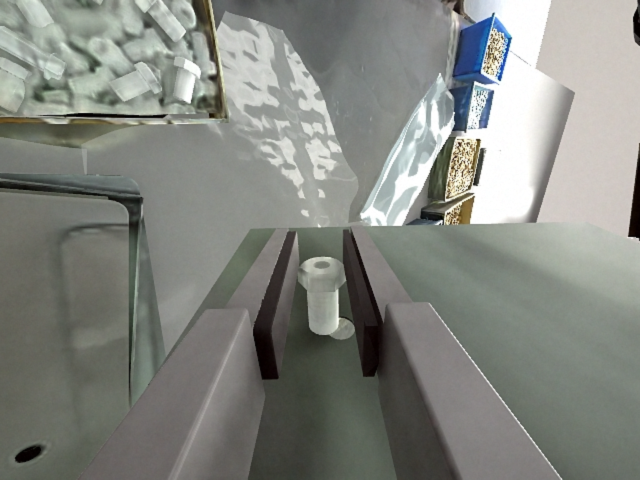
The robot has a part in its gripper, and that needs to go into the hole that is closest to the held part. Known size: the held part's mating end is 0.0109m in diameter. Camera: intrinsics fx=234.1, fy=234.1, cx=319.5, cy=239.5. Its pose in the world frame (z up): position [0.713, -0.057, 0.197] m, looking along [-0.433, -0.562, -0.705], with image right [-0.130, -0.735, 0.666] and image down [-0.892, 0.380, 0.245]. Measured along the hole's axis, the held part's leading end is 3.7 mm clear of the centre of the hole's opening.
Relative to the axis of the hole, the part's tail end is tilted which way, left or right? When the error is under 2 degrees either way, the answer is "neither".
neither
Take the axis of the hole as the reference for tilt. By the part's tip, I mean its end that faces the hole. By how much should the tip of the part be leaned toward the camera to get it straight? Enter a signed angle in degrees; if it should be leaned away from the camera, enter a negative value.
-9°
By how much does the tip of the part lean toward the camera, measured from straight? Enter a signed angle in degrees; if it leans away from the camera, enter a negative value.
9°
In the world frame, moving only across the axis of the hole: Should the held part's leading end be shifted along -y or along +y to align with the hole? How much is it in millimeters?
-y, 6.3 mm
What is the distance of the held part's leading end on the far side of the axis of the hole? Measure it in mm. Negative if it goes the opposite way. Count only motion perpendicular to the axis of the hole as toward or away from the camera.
-2.5
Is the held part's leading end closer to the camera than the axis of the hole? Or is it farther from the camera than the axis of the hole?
closer
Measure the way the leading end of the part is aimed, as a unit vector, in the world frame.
[-0.99, 0.15, 0.02]
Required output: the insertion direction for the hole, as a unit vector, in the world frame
[-0.99, 0.04, -0.10]
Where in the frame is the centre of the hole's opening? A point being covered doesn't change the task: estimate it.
[340, 327]
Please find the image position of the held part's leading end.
[323, 325]
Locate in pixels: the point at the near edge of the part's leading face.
[323, 336]
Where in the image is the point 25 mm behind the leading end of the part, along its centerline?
[321, 264]
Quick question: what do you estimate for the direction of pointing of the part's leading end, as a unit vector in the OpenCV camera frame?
[0.03, 0.94, 0.33]
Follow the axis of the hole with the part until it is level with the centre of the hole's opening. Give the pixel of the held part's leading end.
[324, 332]
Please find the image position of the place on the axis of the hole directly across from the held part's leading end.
[340, 320]
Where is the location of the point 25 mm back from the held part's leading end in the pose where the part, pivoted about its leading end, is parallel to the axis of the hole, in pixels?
[321, 270]
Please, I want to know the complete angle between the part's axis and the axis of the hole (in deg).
9 degrees
